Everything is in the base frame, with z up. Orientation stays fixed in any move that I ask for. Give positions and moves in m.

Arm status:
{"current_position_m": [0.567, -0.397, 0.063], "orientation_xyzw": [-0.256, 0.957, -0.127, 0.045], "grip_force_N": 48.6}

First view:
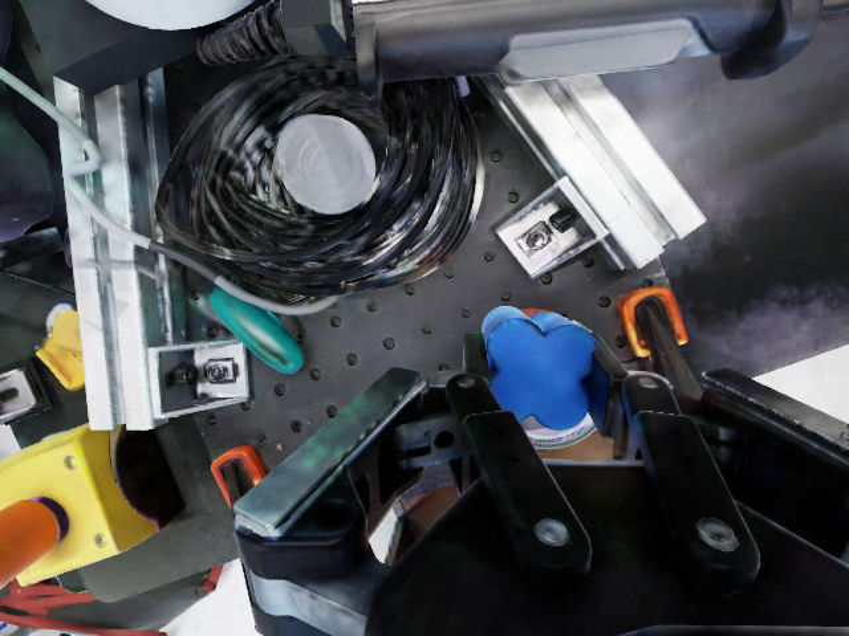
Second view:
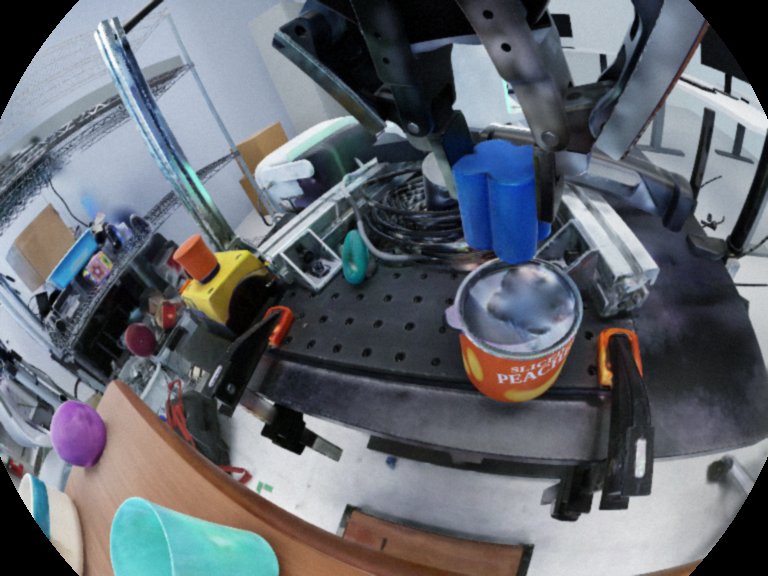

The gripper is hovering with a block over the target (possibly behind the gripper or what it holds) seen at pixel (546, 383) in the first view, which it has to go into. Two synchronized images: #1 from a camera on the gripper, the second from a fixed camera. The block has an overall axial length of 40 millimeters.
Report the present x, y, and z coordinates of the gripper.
[0.567, -0.397, 0.063]
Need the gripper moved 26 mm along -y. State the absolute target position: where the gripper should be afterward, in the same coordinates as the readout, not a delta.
[0.567, -0.423, 0.063]
